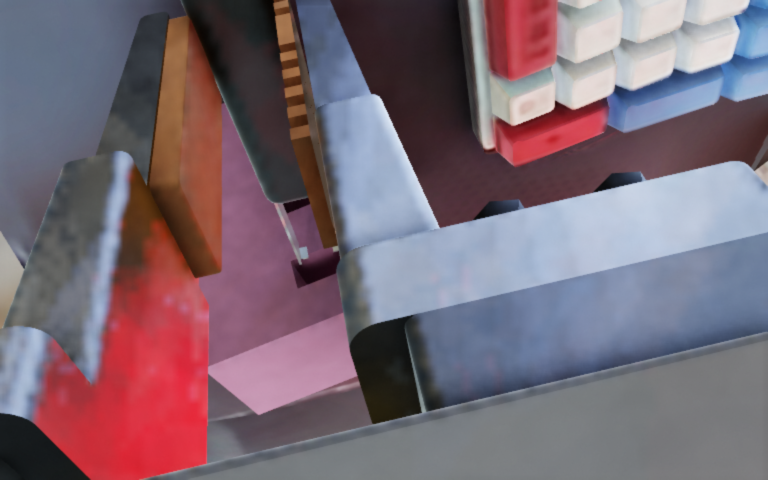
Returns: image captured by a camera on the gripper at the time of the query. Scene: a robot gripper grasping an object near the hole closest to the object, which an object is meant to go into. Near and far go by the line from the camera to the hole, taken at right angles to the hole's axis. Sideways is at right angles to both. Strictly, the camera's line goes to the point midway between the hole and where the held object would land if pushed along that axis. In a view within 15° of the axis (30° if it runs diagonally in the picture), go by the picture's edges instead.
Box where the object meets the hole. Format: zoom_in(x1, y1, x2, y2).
zoom_in(200, 130, 400, 330)
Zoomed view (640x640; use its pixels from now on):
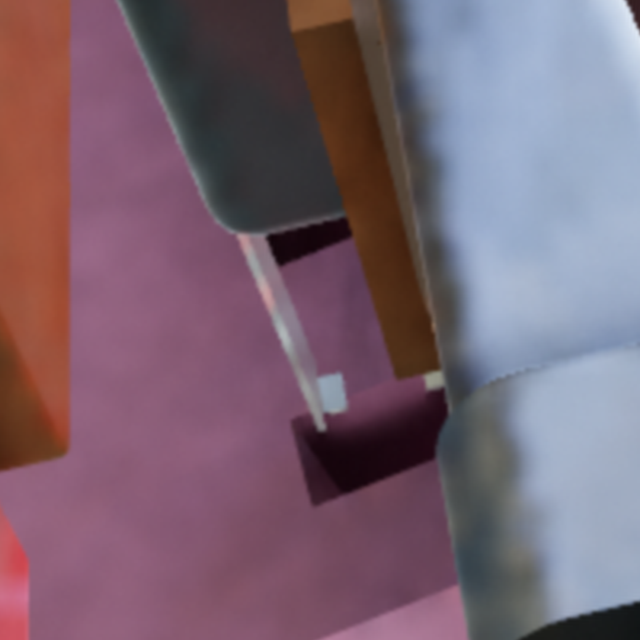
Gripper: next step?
Swing the object's tail end 6° left and 8° away from the camera, pivoting on its leading end. Turn it 5° counterclockwise, as seen from its tail end. Shift the object 2.1 mm left and 1.9 mm towards the camera. Then push it straight in.
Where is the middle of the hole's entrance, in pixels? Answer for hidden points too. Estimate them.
(381, 431)
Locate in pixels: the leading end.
(384, 383)
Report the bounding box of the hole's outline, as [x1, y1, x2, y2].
[289, 355, 475, 508]
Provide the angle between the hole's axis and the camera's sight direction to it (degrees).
37°
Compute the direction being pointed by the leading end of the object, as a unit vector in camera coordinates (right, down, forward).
[0.09, 0.50, 0.86]
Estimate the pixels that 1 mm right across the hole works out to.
13.6
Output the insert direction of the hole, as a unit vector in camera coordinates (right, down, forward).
[0.25, 0.54, 0.81]
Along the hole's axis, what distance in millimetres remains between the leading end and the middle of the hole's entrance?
2.2 mm
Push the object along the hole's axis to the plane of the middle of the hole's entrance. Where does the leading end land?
(394, 399)
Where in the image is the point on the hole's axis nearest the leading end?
(371, 415)
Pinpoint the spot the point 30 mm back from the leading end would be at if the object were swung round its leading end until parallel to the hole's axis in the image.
(228, 131)
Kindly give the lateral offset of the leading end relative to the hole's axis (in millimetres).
2.8 mm
